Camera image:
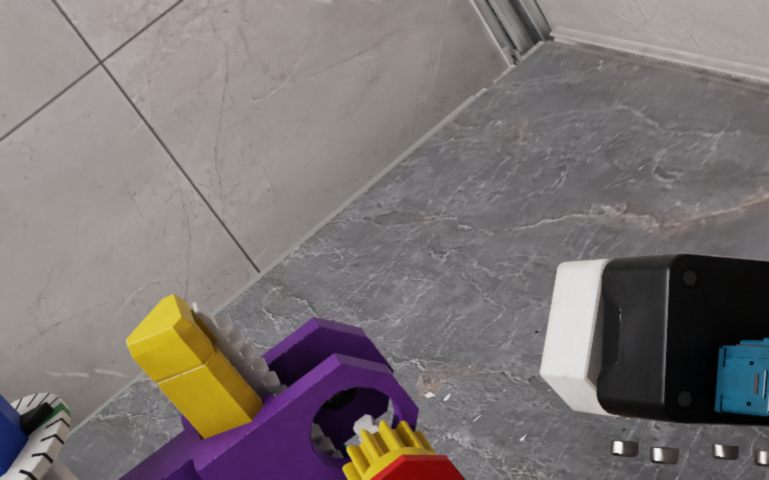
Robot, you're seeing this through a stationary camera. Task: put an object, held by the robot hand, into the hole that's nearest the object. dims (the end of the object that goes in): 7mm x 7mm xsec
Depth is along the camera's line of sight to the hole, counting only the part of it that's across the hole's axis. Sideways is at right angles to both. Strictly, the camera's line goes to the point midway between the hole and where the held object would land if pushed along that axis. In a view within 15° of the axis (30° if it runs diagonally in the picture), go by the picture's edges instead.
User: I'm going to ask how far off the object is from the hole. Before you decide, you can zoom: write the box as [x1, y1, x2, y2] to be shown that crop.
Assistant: [290, 350, 420, 480]
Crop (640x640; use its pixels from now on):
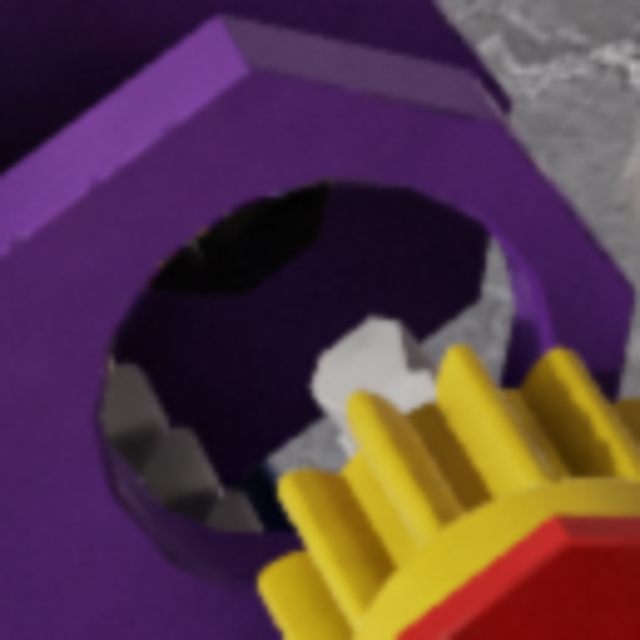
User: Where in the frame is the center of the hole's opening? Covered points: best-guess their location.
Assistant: (217, 191)
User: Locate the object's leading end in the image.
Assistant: (364, 358)
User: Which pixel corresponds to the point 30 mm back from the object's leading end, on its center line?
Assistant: (508, 596)
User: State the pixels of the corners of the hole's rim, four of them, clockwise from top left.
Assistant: (140, 186), (234, 119), (294, 196), (201, 263)
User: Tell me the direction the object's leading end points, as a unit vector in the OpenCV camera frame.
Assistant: [-0.30, -0.36, 0.88]
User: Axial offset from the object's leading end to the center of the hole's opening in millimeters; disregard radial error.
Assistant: 22.5 mm
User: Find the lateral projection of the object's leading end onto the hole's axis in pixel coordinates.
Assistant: (304, 351)
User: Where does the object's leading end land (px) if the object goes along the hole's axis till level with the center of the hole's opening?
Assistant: (275, 198)
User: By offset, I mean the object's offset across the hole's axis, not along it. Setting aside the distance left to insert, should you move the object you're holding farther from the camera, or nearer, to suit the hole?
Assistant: Nearer
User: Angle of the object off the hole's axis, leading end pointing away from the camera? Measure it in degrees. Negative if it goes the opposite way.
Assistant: -1.0
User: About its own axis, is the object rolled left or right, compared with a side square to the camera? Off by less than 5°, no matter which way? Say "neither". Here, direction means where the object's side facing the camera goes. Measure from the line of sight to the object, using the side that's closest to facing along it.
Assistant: Left
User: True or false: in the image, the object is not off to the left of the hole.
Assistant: True
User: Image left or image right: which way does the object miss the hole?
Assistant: Image right
